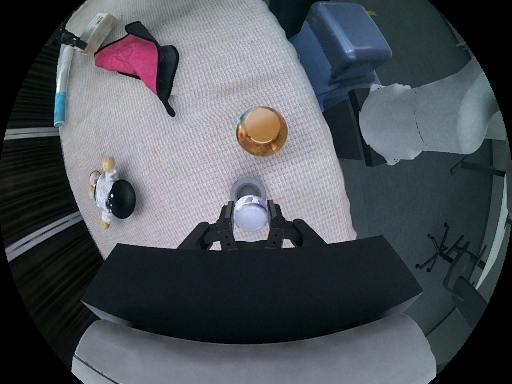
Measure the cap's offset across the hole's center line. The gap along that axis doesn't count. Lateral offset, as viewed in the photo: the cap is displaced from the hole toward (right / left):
Right
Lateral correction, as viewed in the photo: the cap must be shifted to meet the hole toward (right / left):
Left
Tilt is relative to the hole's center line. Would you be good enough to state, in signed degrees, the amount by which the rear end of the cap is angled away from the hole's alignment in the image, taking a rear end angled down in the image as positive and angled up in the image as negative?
+13°
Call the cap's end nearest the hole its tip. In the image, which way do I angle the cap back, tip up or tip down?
Tip down
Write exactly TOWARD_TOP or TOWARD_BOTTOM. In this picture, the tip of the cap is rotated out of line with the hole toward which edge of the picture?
TOWARD_TOP
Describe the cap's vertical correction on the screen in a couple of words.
Move it down
